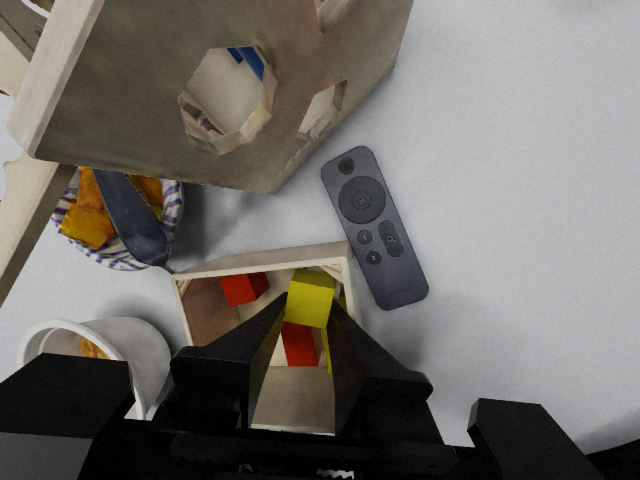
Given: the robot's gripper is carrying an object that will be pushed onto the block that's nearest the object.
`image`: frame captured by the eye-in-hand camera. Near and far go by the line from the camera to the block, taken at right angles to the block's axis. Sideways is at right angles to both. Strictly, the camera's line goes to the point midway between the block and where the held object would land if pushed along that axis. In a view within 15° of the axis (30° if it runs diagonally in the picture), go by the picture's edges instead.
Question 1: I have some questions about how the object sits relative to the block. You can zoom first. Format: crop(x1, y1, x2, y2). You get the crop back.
crop(230, 230, 350, 350)
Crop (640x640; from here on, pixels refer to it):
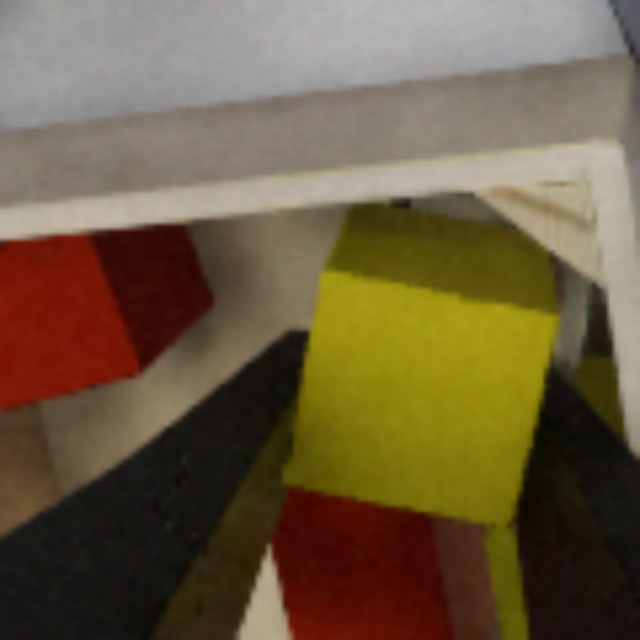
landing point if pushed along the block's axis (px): (437, 299)
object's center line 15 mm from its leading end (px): (425, 356)

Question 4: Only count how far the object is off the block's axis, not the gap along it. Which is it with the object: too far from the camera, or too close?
Too far from the camera, 4 mm.

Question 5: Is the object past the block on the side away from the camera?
Yes
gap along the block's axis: 0.3 cm
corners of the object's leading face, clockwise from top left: (353, 196), (550, 235), (508, 415), (318, 377)

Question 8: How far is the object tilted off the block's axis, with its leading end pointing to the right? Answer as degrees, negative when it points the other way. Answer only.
-9

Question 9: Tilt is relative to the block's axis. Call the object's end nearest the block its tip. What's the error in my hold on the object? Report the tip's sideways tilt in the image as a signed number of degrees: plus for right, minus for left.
-9°
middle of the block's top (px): (489, 296)
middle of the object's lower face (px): (432, 307)
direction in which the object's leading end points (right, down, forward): [0.02, -0.19, 0.98]

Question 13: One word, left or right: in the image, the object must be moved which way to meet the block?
right
